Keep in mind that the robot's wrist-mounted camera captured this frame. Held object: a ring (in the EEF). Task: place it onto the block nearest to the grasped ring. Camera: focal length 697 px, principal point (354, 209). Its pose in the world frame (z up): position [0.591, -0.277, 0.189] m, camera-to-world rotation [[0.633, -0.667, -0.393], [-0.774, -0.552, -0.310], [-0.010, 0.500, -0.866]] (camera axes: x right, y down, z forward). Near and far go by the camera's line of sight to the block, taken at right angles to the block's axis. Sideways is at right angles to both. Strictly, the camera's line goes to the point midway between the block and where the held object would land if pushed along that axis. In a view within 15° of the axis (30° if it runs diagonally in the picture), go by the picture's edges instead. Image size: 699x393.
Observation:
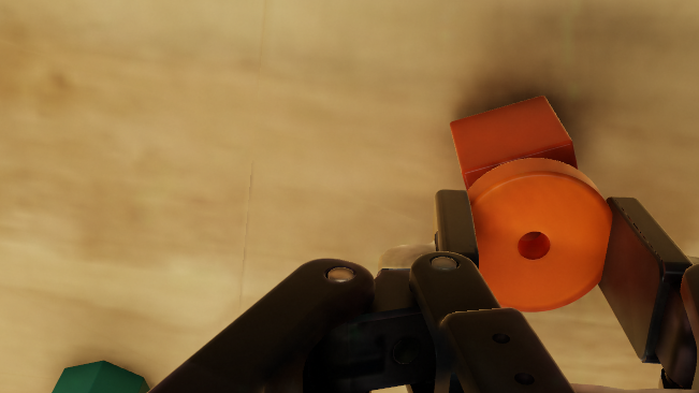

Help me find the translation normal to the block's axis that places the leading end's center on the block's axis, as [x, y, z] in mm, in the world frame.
[0.8, -2.3, 0.0]
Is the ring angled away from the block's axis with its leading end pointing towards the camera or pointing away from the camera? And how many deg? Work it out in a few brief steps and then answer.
If it were straight, the ring would be seen about 34° from end-on
It's seen about 27° from end-on
Its back end leans 34 - 27 = 7° towards the camera, so its leading end points away from the camera
So: 7 degrees away
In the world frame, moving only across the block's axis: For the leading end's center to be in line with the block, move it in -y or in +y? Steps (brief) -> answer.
Move right ≈ 1.7 mm, along [0.90, -0.43, 0.00]
Move away from the camera ≈ 1.7 mm, along [-0.43, -0.90, 0.00]
y: 1.7 × -0.43 + 1.7 × -0.9 = -2.3 mm
So: -y
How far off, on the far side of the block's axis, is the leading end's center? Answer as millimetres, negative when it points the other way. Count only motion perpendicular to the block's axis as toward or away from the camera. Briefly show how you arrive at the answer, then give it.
Leading end at (529, 227), block at (530, 211)
Gap along the axis ≈ 9.3 mm
Pushed straight on, it lands at (521, 208)
Its miss has a component of 5.7 px towards the camera
Scale that way ≈ 3.29 px/mm
Offset = 5.7 / 3.29 = 1.7 mm
So: -1.7
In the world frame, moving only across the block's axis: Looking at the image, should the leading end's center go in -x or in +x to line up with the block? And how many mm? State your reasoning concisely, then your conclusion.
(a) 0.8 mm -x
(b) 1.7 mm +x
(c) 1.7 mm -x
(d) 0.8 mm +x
Move right ≈ 1.7 mm, along [0.90, -0.43, 0.00]
Move away from the camera ≈ 1.7 mm, along [-0.43, -0.90, 0.00]
x: 1.7 × 0.9 + 1.7 × -0.43 = 0.8 mm
So: d
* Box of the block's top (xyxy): [460, 140, 595, 275]
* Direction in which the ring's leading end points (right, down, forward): [0.07, -0.41, 0.91]
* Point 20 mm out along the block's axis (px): (548, 254)
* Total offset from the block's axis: 2.4 mm
